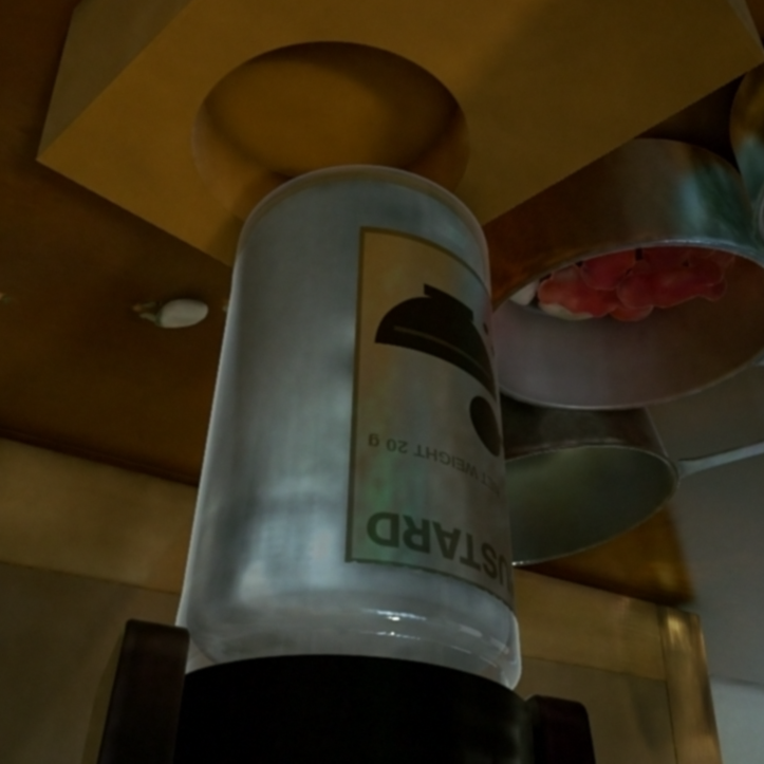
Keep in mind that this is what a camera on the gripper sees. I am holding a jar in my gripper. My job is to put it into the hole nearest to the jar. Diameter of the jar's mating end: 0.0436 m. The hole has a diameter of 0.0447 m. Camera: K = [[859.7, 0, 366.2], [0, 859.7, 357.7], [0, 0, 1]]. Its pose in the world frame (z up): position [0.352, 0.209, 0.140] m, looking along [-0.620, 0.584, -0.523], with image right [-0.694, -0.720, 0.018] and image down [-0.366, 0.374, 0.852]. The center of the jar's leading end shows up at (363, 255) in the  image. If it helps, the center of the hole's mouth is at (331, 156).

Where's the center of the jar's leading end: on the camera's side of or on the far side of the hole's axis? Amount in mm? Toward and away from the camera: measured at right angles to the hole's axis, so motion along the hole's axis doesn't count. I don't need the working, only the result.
Far side, 18.1 mm
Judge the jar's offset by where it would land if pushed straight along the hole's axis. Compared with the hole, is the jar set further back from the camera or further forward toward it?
Further back
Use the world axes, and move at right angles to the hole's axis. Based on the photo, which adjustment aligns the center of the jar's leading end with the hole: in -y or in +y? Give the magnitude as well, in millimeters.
-y, 9.0 mm
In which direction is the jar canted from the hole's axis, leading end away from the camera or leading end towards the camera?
Away
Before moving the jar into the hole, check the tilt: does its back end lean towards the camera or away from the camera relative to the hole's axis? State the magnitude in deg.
Towards, 6°
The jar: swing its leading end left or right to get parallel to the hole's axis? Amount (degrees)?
Left, 3°
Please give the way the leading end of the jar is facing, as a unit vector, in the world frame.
[-0.10, 0.03, -0.99]
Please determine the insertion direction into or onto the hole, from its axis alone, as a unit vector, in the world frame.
[0.00, 0.00, -1.00]
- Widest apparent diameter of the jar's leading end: 245 px
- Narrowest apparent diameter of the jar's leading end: 171 px
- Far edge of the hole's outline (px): (334, 244)
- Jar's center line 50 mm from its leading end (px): (352, 511)
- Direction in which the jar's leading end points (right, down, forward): [0.03, -0.80, 0.60]
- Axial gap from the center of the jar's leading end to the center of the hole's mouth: 6.0 mm
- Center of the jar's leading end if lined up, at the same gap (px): (331, 184)
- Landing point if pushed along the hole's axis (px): (362, 229)
